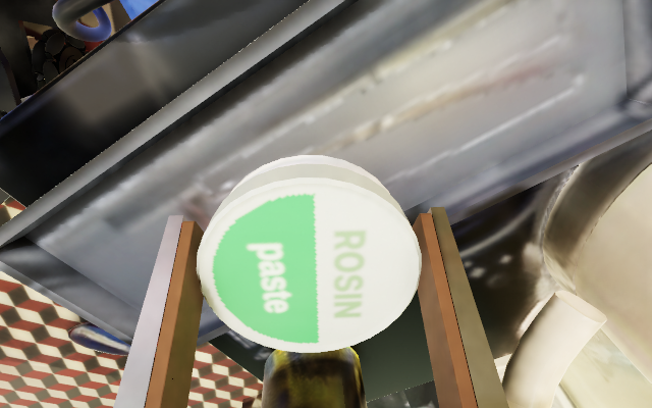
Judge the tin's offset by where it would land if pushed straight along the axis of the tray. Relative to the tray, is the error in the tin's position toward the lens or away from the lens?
Away from the lens

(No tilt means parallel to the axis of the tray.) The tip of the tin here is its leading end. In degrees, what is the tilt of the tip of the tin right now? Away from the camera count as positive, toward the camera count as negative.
+5°

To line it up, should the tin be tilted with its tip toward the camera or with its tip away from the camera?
Tilt it 5° with its tip toward the camera.

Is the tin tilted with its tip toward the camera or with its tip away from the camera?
It's tilted 5° with its tip away from the camera.
